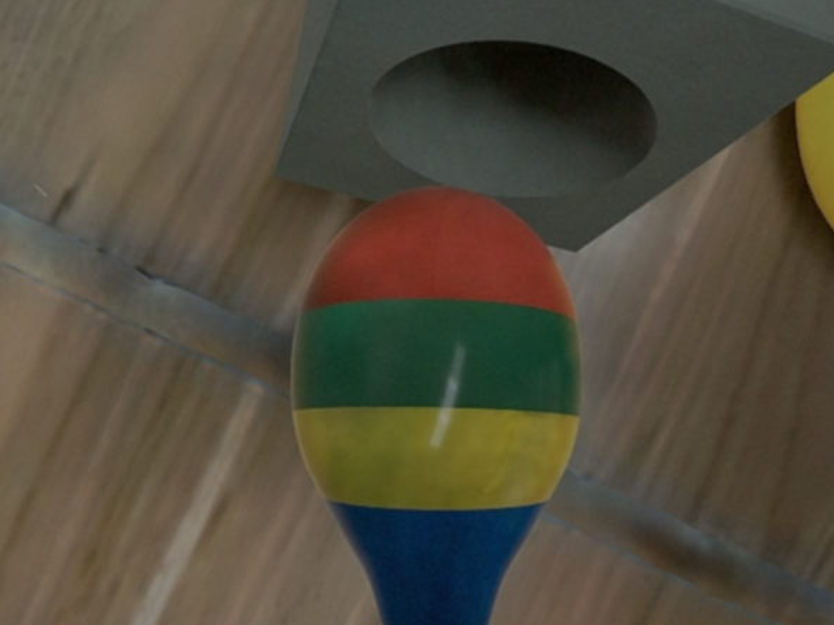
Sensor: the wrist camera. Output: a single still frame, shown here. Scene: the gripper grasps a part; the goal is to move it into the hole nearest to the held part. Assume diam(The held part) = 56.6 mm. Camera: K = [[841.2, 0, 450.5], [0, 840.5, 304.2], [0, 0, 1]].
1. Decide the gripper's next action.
Swing the part's back end 6° left and 10° closer to the camera, pivoting on its leading end. Move the part 13.1 mm right and 3.0 mm closer to the camera. Then guide it straight in.

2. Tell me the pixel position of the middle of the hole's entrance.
(509, 131)

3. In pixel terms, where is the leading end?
(438, 190)

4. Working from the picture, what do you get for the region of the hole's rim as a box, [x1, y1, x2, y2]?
[366, 40, 657, 197]

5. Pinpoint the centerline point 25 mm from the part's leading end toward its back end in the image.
(437, 312)

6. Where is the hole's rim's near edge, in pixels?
(525, 41)

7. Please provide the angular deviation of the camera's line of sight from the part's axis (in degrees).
73

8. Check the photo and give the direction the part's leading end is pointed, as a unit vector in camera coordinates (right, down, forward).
[0.00, -0.99, 0.15]

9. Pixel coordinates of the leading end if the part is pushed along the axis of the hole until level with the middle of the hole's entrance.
(445, 131)

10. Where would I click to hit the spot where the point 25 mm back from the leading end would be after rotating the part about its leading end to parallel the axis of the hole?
(424, 306)
